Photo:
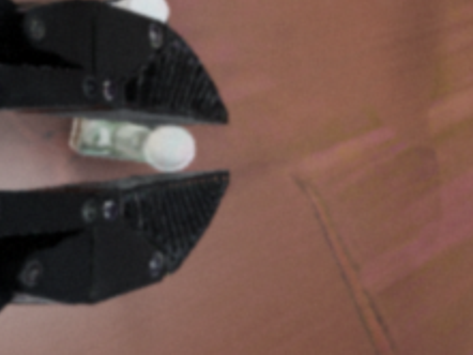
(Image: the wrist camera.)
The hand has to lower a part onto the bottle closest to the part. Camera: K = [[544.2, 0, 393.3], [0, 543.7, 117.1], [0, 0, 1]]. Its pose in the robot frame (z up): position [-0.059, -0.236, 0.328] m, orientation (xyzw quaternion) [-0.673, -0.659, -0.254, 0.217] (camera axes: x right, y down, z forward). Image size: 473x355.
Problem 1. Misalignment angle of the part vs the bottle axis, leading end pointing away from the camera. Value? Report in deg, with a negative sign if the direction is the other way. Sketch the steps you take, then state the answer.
Leading end at [166, 148]
30 mm back along its center line: [170, 148]
If it were straight, that would be at [193, 156]
The difference has a component of 23.5 px closer to the camera
At about 3.02 px/mm, that's 23.5 / 3.02 = 7.8 mm
Its rear end leans asin(7.8 / 30) = 15° that way, so its leading end points farther from the camera
Final answer: 15
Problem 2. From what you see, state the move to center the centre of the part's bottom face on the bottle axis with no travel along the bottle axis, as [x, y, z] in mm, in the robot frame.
[0.0, -0.4, 0.0]
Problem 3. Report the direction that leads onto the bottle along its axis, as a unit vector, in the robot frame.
[0.00, 0.00, -1.00]
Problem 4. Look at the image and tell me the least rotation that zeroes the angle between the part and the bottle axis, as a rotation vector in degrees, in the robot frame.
[-14, 6, 0]
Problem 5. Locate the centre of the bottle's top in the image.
[144, 142]
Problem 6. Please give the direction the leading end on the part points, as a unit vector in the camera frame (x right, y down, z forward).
[-0.42, 0.05, 0.91]
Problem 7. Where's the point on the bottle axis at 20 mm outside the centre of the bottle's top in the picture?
[158, 146]
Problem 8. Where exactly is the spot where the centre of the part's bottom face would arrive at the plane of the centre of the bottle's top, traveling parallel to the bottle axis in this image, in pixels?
[145, 142]
